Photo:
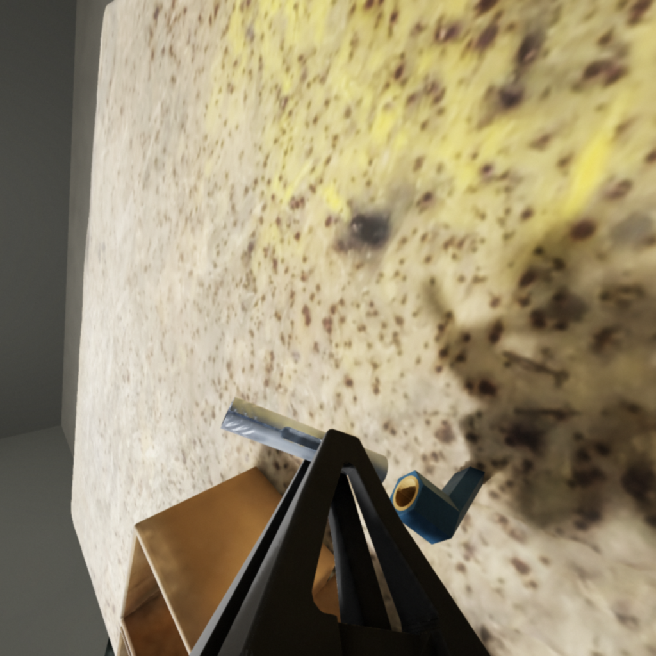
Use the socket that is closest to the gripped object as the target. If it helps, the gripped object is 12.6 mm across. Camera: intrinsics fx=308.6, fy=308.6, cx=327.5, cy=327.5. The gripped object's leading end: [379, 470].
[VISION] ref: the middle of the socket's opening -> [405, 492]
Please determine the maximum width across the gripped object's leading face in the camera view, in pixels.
31 px
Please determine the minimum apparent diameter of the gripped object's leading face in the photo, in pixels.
15 px
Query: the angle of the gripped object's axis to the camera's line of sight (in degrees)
60°
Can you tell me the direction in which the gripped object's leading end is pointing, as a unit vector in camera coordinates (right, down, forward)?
[0.88, 0.42, 0.22]
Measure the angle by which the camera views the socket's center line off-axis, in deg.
56°
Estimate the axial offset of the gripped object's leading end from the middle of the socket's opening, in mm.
20.0 mm
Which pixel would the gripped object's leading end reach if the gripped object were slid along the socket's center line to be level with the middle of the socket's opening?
[413, 496]
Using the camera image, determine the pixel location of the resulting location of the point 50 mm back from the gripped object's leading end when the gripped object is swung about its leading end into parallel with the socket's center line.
[289, 401]
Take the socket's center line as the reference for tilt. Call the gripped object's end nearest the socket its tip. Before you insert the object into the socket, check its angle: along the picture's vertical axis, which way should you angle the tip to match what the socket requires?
Down
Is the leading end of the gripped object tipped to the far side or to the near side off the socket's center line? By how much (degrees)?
Far side, 3°
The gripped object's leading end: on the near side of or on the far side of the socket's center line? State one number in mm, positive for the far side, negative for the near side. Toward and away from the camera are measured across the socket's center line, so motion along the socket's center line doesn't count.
-6.4
